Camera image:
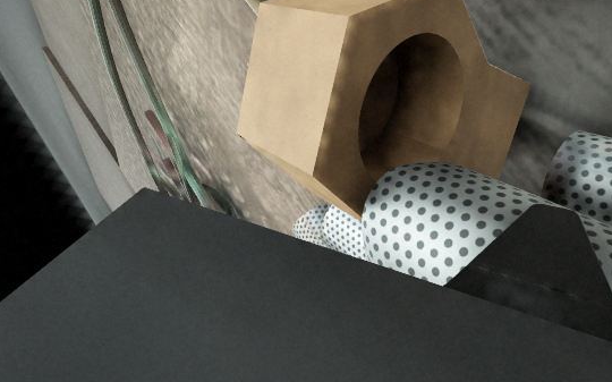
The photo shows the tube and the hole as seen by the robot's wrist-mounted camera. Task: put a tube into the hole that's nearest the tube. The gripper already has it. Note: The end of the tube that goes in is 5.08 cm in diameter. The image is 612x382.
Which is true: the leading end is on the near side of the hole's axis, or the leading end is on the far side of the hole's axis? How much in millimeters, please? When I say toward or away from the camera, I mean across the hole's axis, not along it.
14.0 mm to the far side
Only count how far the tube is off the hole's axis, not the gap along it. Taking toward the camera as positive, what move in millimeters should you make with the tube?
14.0 mm
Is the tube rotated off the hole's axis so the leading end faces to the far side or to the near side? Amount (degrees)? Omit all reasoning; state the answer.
0°
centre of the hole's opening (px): (416, 114)
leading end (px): (403, 217)
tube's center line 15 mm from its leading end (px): (435, 235)
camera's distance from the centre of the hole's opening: 15.3 cm
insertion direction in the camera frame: [-0.67, -0.35, 0.65]
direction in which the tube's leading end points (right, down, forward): [-0.67, -0.36, 0.65]
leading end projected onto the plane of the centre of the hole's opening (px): (397, 213)
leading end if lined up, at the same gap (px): (422, 116)
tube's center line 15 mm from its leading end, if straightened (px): (436, 234)
